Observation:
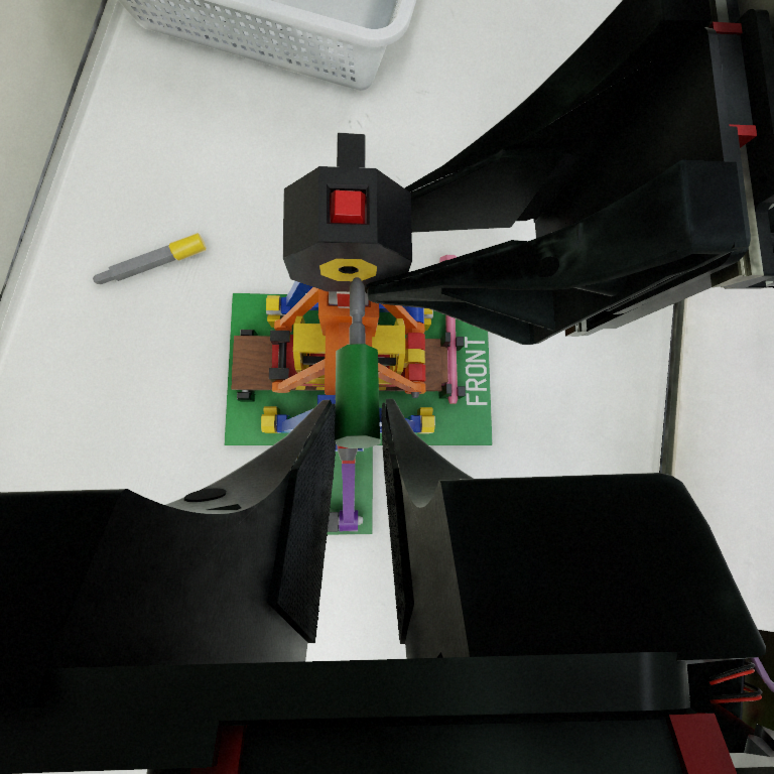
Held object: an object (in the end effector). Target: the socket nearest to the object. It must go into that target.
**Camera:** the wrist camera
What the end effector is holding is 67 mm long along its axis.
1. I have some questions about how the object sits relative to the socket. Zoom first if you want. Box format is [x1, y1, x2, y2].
[310, 260, 420, 370]
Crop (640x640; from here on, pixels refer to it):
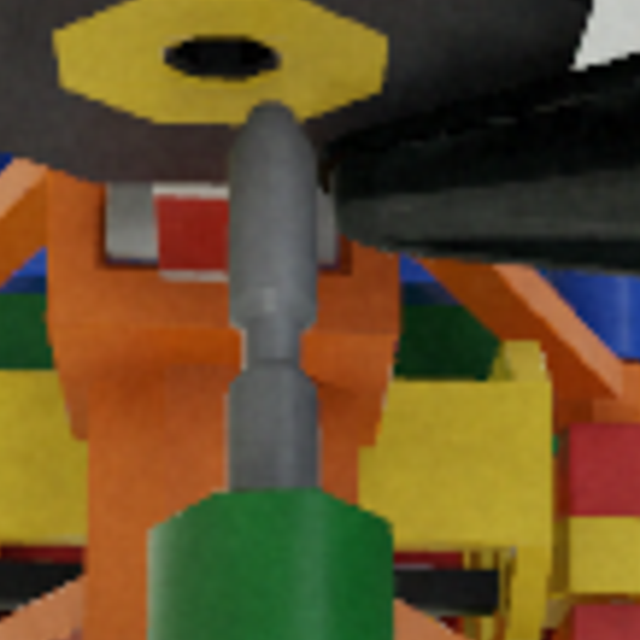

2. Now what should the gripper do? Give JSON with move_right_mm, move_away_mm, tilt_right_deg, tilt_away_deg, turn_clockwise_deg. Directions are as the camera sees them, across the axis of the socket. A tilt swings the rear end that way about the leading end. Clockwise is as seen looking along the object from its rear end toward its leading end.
{"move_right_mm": -3.3, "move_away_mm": -1.5, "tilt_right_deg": 1, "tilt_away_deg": 16, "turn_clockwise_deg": 0}
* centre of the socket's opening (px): (222, 61)
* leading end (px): (271, 111)
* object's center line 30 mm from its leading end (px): (273, 498)
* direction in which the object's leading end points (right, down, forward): [-0.03, -0.92, 0.40]
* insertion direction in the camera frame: [-0.02, -0.99, 0.13]
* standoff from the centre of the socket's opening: 3 mm
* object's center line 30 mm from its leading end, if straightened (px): (278, 543)
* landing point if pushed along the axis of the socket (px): (271, 70)
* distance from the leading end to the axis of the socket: 4 mm
